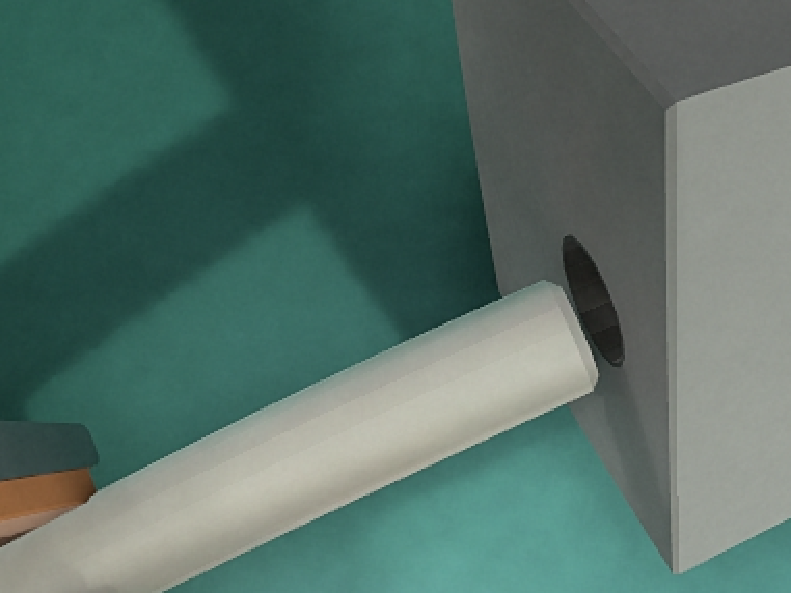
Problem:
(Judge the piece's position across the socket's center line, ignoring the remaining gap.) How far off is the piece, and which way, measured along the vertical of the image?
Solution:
1.9 mm toward the bottom
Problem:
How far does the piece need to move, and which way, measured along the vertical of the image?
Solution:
1.9 mm toward the top
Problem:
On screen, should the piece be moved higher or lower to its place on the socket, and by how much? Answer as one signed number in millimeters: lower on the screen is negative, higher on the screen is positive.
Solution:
+1.9 mm
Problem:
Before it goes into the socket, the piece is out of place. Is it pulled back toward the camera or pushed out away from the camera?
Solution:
Pushed out
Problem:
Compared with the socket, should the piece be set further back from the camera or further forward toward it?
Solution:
Further forward
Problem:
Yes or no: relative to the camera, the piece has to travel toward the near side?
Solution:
Yes
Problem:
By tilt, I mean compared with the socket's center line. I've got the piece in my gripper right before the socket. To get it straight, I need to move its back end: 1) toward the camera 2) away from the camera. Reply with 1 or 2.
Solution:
1
